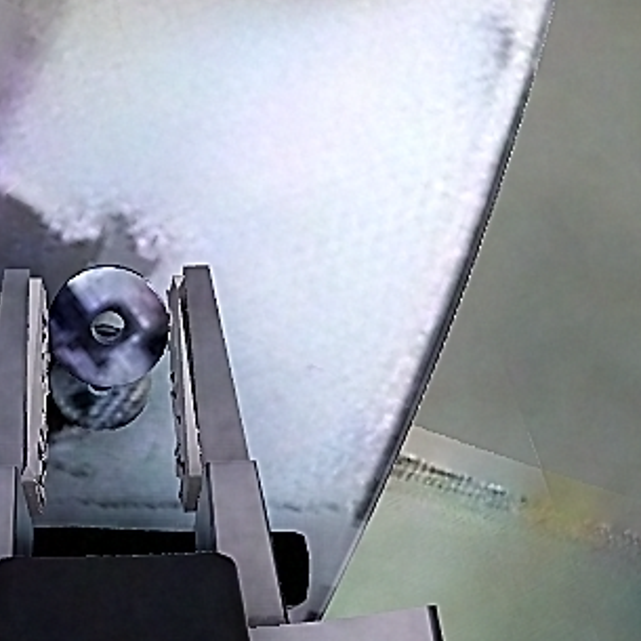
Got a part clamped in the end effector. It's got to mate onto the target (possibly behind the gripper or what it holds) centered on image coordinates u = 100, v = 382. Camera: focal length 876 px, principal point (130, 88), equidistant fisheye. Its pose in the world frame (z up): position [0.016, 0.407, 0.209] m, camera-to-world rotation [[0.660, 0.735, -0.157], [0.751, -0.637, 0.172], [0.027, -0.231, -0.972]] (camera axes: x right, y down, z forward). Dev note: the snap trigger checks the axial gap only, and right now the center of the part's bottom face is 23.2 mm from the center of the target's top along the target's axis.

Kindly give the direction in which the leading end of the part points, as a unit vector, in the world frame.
[-0.07, 0.06, -1.00]
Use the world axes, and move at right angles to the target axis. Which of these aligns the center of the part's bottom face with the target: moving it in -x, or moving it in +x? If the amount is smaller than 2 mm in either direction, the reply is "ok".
+x
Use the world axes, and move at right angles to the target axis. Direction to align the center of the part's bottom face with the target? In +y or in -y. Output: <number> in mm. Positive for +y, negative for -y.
-10.4
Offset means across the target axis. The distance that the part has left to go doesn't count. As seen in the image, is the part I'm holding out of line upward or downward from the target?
upward
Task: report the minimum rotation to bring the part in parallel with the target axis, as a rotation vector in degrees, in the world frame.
[-3, -4, 0]
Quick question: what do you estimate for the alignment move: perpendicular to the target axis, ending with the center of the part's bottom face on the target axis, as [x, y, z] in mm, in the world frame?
[9.5, -10.4, 0.0]
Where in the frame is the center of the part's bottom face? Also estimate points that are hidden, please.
(108, 321)
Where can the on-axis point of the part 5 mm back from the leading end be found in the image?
(108, 325)
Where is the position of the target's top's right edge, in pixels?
(152, 382)
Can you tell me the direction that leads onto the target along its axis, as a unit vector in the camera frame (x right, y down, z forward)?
[-0.03, 0.23, 0.97]
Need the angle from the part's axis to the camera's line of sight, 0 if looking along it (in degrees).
7
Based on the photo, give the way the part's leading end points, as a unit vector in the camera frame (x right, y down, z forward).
[-0.03, 0.14, 0.99]
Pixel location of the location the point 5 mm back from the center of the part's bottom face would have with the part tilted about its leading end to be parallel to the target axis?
(108, 322)
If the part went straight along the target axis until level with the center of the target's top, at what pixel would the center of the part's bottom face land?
(108, 318)
